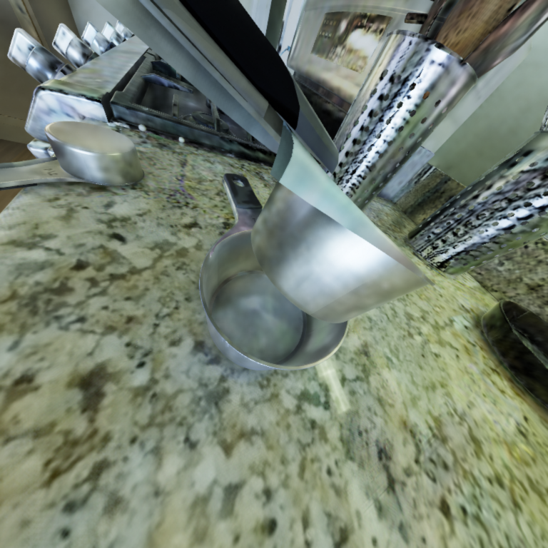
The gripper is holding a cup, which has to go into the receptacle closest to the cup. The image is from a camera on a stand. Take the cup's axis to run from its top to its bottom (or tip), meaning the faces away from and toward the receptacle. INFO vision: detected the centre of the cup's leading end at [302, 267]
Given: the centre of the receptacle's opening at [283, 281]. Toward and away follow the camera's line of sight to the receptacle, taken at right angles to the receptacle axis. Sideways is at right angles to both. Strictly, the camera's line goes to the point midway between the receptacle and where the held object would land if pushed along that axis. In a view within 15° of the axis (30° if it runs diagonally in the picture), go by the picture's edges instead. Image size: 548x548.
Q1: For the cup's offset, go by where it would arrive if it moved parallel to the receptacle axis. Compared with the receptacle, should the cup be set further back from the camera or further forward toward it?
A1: Further forward
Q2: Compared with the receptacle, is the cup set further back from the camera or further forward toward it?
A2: Further back
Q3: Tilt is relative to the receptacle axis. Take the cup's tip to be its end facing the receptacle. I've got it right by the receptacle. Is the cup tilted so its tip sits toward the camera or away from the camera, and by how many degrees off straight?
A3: Tip toward the camera, 17°
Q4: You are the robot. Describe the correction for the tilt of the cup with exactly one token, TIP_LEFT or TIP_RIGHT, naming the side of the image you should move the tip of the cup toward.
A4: TIP_RIGHT
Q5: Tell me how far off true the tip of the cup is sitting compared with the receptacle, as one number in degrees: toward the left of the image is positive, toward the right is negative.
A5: 8°
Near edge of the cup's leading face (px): [284, 300]
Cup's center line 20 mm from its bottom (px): [332, 239]
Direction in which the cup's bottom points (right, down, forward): [-0.57, 0.62, 0.54]
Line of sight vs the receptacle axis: 41 deg
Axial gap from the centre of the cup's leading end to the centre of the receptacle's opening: 12.2 mm
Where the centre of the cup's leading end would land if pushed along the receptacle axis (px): [293, 279]
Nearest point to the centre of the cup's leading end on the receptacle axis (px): [292, 268]
